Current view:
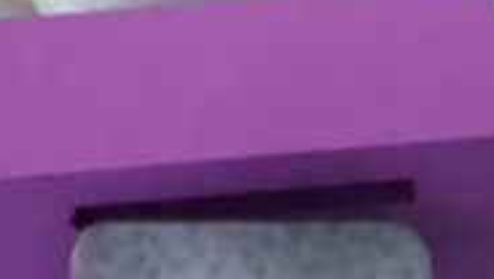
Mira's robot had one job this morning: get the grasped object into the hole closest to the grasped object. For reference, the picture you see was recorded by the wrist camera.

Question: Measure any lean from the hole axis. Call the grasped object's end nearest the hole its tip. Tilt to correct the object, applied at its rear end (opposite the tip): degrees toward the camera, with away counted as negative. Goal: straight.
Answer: 10.4°
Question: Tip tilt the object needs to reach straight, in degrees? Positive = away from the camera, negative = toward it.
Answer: +10.4°
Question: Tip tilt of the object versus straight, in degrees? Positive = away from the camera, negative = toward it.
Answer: -10.4°
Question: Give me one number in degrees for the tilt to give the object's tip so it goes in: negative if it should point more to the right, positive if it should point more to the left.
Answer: +4.8°
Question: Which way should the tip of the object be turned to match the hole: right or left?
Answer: Left
